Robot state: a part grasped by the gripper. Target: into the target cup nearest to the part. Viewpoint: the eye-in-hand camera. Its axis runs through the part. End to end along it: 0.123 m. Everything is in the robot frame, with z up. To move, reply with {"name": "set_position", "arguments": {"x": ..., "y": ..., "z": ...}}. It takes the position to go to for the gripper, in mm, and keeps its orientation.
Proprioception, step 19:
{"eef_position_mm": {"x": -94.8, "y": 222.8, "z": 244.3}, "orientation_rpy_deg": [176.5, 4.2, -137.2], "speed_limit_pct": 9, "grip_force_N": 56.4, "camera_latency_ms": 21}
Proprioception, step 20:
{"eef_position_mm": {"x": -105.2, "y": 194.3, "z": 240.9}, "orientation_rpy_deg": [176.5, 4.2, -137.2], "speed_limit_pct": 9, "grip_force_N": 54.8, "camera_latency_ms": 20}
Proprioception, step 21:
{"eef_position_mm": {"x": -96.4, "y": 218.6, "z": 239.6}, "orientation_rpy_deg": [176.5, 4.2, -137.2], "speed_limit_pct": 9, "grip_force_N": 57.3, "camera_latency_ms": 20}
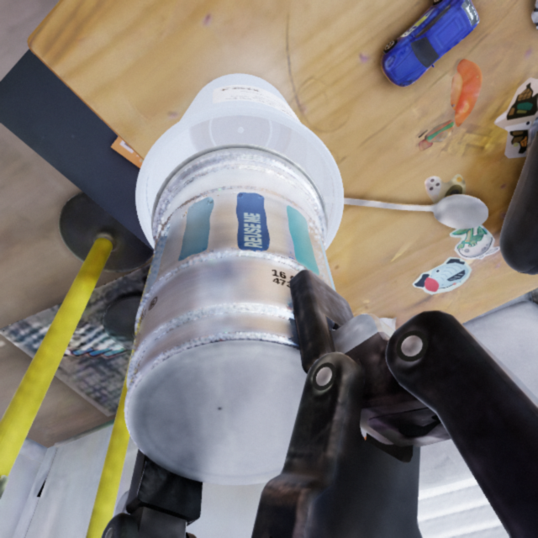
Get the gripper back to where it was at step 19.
{"name": "set_position", "arguments": {"x": -94.8, "y": 222.8, "z": 244.3}}

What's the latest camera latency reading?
20 ms
